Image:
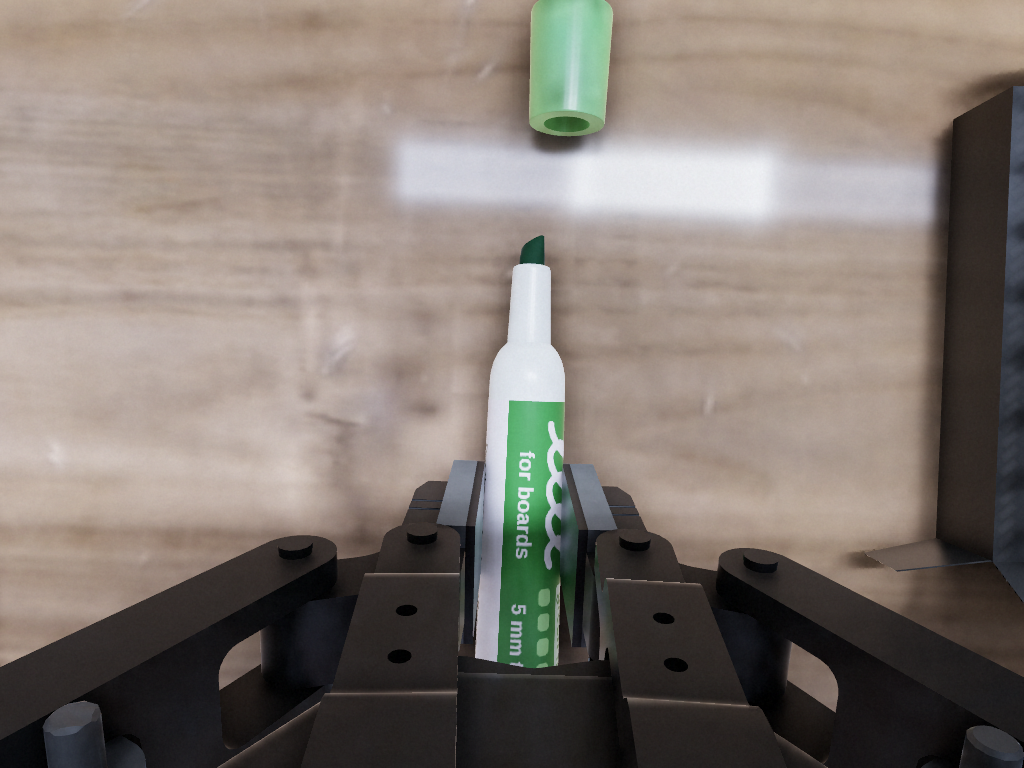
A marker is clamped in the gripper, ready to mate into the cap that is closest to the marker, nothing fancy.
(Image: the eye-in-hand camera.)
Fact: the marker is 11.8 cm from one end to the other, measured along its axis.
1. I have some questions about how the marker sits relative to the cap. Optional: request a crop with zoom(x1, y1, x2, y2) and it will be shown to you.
zoom(370, 50, 780, 460)
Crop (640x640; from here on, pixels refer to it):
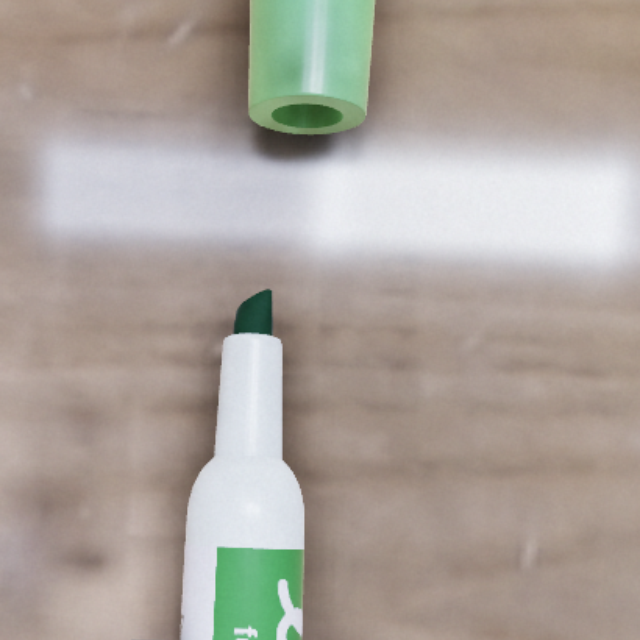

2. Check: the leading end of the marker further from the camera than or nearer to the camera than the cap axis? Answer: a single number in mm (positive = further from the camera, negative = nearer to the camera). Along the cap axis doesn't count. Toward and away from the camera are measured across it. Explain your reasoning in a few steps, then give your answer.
Leading end at (260, 289), cap at (307, 116)
Gap along the axis ≈ 22.8 mm
Pushed straight in, it lands at (268, 121)
Its miss has a component of 6.4 px further from the camera
Scale that way ≈ 2.48 px/mm
Offset = 6.4 / 2.48 = 2.6 mm
Final answer: 2.6

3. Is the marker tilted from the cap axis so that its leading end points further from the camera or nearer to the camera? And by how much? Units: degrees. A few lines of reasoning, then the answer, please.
If it were straight, the marker would be seen about 80° from end-on
It's seen about 78° from end-on
Its back end leans 80 - 78 = 2° nearer to the camera, so its leading end points further from the camera
Final answer: 2 degrees further

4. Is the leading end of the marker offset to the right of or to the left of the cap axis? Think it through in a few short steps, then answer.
Leading end at (260, 289), cap at (307, 116)
Gap along the axis ≈ 22.8 mm
Pushed straight in, it lands at (268, 121)
Its miss has a component of 38.3 px to the left
Scale that way ≈ 7.44 px/mm
Offset = 38.3 / 7.44 = 5.1 mm
Final answer: Left

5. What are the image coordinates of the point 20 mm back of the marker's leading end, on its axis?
(254, 436)

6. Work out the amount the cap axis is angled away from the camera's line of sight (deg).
72

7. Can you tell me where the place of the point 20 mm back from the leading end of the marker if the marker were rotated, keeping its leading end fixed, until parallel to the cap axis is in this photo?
(253, 436)

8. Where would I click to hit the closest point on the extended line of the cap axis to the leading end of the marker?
(299, 287)
